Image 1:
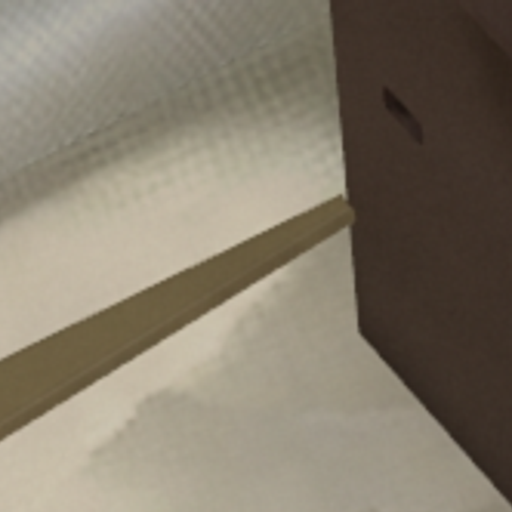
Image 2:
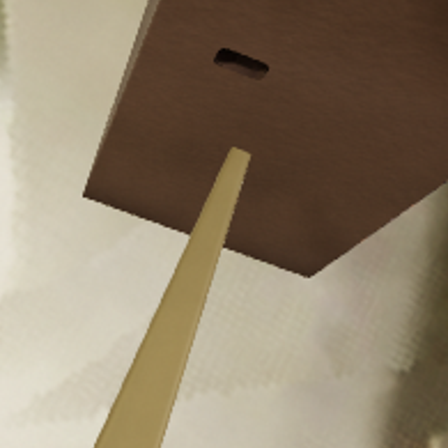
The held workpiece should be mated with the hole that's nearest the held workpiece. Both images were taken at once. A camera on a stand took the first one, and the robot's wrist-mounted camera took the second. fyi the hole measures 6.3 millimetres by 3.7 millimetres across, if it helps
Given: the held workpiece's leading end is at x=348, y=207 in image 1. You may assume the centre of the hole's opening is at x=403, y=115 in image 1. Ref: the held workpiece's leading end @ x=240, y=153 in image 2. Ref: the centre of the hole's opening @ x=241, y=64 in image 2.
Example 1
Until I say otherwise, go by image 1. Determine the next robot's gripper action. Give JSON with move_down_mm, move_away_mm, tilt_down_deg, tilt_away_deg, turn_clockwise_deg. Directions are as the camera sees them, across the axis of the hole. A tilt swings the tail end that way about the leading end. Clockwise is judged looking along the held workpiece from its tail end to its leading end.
{"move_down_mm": -4.5, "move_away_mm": -0.9, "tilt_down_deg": 4, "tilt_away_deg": -2, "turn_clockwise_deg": 1}
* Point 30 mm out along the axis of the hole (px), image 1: x=144, y=280
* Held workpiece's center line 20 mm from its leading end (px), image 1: x=167, y=307
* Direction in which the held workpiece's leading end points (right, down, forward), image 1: [0.85, -0.50, 0.19]
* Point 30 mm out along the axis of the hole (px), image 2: x=171, y=298
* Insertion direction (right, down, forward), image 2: [0.29, -0.92, 0.25]
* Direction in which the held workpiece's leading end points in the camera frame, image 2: [0.36, -0.90, 0.26]
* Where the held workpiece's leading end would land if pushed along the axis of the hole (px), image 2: x=259, y=87
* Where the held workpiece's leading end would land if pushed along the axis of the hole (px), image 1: x=425, y=158

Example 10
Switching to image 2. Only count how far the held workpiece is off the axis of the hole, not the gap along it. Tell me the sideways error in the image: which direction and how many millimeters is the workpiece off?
Right, 2.8 mm
